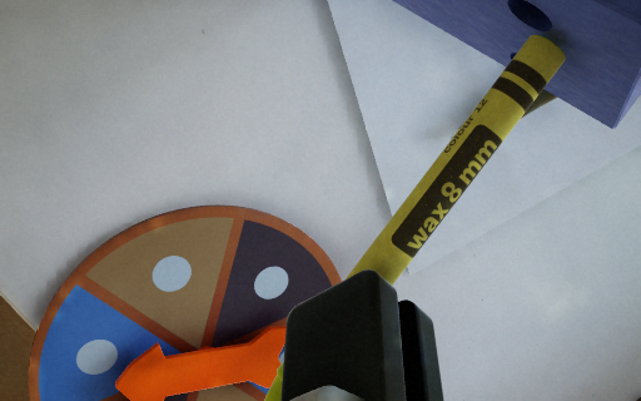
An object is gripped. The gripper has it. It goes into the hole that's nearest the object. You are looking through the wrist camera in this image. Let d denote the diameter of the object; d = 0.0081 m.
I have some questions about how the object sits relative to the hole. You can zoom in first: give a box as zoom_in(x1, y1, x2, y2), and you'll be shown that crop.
zoom_in(380, 0, 620, 240)
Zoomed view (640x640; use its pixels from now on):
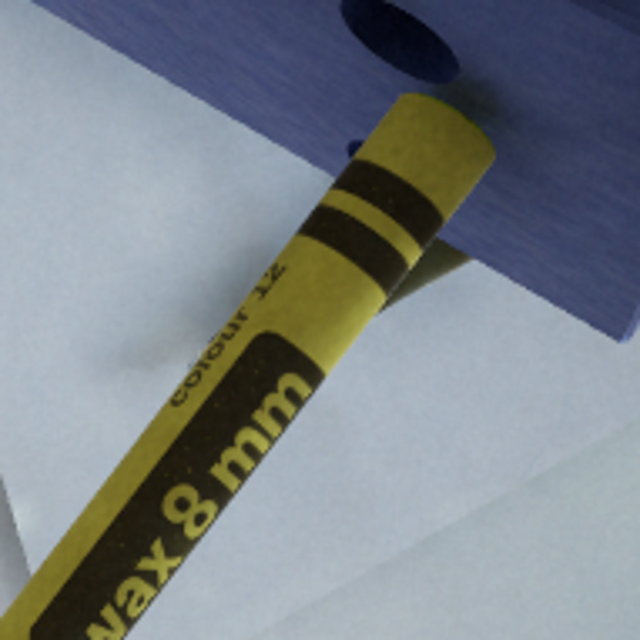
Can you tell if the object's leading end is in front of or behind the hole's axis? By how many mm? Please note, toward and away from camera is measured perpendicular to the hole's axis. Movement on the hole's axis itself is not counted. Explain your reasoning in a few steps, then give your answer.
Leading end at (449,124), hole at (399,40)
Gap along the axis ≈ 2.2 mm
Pushed straight in, it lands at (468,99)
Its miss has a component of 11.8 px away from the viewer
Scale that way ≈ 5.34 px/mm
Offset = 11.8 / 5.34 = 2.2 mm
=> Behind, 2.2 mm
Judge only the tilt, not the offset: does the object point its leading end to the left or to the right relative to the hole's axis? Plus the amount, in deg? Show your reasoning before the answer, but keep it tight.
Leading end at (449,124)
30 mm back along its center line: (192,459)
If it were straight, that would be at (199,462)
The difference has a component of 7.1 px to the left
At about 13.96 px/mm, that's 7.1 / 13.96 = 0.5 mm
Its tail end leans asin(0.5 / 30) = 1° that way, so its leading end points to the right
=> Right, 1°
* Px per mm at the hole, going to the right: 14.2
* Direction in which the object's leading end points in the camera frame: [0.60, -0.80, -0.07]
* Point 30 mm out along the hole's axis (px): (146,382)
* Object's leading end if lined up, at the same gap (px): (380,65)
